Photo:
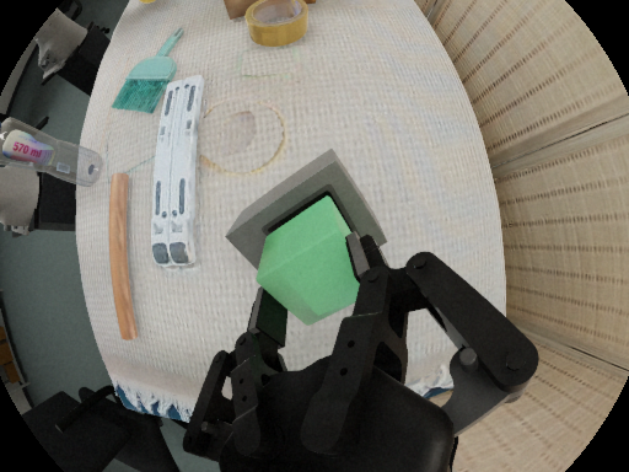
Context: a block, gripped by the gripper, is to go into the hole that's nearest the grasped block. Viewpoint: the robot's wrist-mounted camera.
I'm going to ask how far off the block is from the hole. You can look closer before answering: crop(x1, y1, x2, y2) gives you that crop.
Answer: crop(260, 160, 410, 310)
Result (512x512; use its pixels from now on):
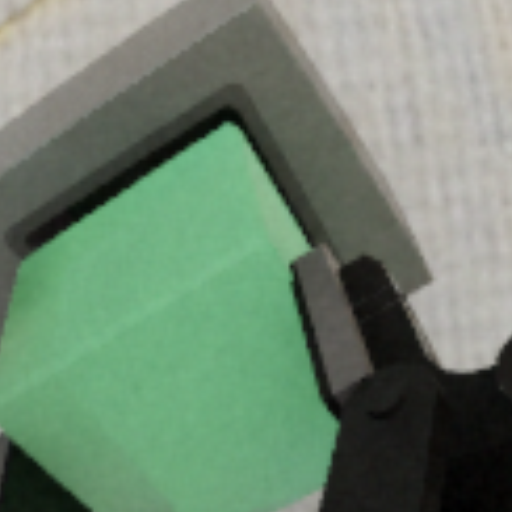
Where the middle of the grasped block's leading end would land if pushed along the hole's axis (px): [191, 260]
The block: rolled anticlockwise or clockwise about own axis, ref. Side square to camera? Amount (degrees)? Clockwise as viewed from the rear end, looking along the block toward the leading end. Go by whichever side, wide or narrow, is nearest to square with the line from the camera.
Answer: Anticlockwise, 32°
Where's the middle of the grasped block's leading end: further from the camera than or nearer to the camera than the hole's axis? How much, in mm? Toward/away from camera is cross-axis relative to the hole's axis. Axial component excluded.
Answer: 0 mm
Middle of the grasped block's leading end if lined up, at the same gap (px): [189, 280]
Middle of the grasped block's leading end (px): [190, 279]
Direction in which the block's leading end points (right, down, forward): [-0.03, -0.50, 0.87]
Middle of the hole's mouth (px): [190, 260]
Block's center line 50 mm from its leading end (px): [201, 432]
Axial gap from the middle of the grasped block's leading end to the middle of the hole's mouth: 9 mm
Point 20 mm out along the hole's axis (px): [188, 309]
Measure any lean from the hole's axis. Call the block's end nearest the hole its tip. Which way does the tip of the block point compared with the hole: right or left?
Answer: Left
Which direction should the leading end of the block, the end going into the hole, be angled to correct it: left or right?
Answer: right
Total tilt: 3°
